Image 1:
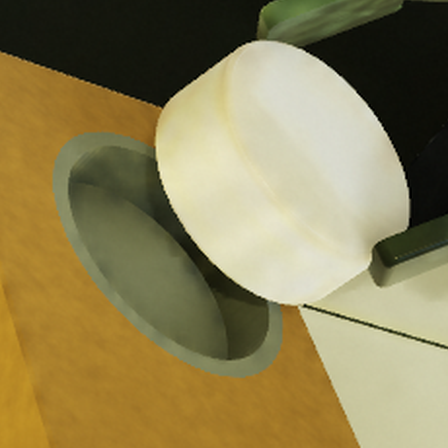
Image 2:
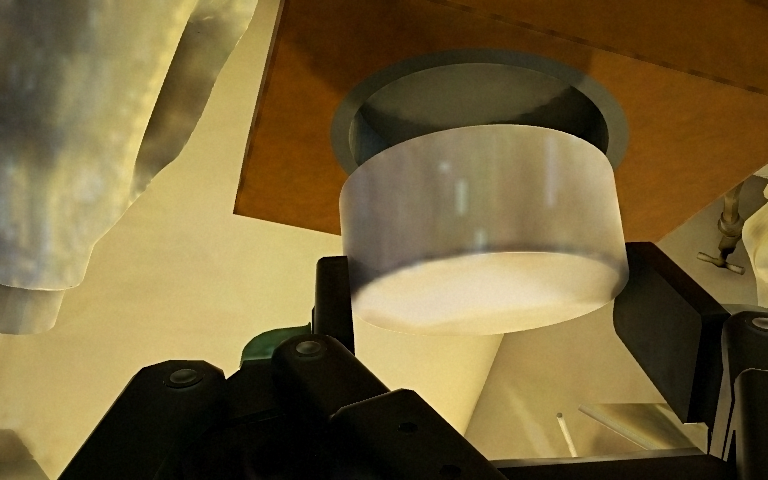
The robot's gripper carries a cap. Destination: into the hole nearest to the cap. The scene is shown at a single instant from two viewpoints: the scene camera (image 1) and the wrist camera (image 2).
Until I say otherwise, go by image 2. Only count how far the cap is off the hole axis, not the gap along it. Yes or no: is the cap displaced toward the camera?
Yes
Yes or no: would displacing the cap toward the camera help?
No
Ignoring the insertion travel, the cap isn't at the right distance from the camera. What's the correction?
Move it farther from the camera.
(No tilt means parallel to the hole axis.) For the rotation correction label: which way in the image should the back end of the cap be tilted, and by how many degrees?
Left, 7°
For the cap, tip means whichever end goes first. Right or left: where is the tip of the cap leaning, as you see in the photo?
left
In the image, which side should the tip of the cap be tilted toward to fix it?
Right
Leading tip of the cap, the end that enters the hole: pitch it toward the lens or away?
Away
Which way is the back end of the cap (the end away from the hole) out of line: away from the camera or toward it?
Away from the camera
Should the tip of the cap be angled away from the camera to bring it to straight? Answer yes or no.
yes
